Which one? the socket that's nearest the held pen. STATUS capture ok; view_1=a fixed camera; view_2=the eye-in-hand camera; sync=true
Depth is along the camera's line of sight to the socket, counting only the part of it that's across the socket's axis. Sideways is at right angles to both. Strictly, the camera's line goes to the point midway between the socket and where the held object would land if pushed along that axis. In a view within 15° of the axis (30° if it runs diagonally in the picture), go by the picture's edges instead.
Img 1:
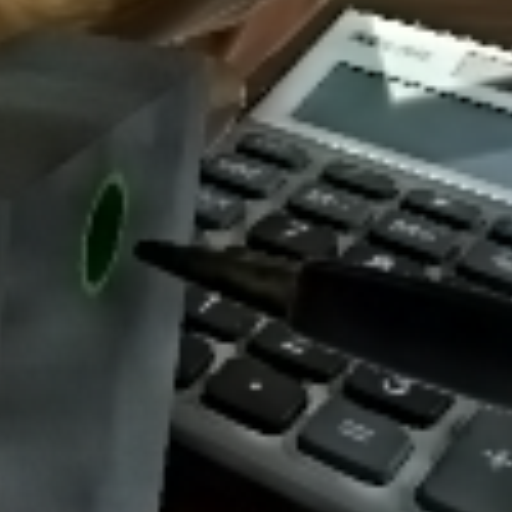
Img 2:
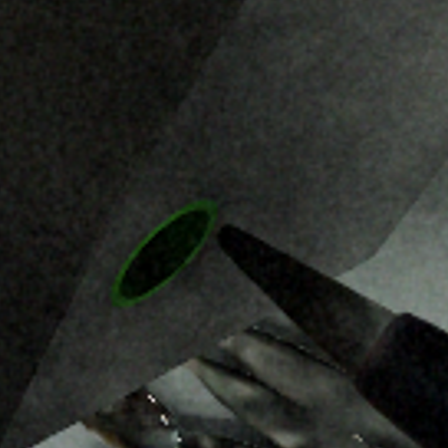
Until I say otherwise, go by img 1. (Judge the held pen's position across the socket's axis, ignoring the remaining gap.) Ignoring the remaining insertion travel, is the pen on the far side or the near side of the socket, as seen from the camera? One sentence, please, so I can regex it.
It is on the far side.

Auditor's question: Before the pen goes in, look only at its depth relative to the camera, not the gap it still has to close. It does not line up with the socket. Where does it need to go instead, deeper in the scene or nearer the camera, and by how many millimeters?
Nearer the camera, 4.8 mm

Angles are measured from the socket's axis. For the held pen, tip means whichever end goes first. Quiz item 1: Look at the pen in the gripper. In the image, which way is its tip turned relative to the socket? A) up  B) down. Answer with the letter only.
A

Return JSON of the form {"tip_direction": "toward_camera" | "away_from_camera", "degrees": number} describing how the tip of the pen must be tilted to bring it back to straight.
{"tip_direction": "away_from_camera", "degrees": 7}

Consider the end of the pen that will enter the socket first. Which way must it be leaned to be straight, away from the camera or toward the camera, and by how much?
Away from the camera, 7°

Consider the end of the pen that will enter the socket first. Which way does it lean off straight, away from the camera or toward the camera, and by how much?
Toward the camera, 7°
